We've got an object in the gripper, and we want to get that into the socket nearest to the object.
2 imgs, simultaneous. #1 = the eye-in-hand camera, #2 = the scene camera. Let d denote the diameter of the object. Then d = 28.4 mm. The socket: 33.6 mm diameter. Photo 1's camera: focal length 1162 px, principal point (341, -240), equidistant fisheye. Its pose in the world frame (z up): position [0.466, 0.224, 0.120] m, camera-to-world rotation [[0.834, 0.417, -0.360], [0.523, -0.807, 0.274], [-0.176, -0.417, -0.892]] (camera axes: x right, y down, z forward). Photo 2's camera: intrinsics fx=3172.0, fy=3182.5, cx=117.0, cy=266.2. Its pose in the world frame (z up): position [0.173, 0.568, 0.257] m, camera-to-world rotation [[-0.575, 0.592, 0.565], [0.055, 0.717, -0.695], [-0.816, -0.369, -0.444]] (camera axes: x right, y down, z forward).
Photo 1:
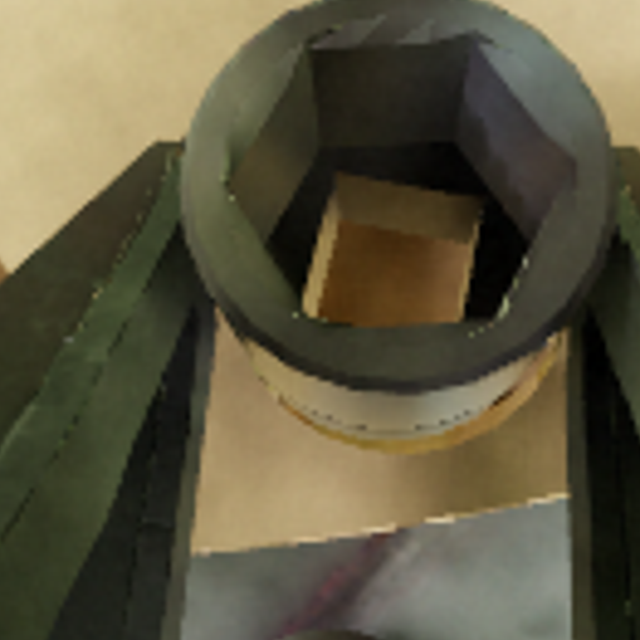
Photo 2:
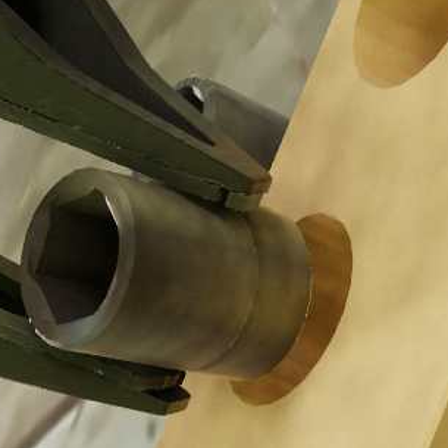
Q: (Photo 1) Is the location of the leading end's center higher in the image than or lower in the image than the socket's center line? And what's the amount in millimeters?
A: 0 mm
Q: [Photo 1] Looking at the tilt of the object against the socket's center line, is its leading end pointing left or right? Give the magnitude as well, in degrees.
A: 9° left
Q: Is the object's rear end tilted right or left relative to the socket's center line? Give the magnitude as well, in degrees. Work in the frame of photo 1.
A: 9° right
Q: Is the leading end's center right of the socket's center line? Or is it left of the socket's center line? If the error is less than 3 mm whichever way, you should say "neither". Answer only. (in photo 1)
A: neither
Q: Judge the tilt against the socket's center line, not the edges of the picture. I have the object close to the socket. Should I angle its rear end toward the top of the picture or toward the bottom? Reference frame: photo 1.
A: Bottom
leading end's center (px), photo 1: (390, 294)
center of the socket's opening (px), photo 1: (399, 290)
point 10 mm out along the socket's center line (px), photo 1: (384, 292)
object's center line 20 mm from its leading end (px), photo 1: (394, 243)
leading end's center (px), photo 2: (256, 294)
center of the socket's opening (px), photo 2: (288, 308)
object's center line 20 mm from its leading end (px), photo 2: (162, 275)
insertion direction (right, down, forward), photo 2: [0.82, 0.37, 0.44]
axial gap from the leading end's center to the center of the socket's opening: 6 mm
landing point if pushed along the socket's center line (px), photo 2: (287, 308)
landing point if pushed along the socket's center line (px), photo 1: (399, 293)
